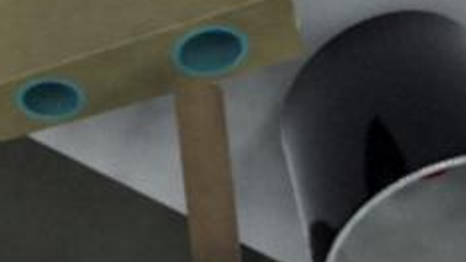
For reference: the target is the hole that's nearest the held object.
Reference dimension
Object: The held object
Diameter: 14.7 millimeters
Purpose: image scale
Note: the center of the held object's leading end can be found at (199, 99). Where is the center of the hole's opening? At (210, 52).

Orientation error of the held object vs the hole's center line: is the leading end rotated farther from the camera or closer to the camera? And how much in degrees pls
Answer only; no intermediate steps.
Farther, 7°
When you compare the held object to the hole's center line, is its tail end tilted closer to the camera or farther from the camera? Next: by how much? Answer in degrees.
Closer, 7°
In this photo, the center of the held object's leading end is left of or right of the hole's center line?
Left
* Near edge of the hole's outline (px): (208, 31)
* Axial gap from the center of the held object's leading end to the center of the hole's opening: 16 mm
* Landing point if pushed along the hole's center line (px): (194, 54)
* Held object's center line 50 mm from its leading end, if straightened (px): (213, 257)
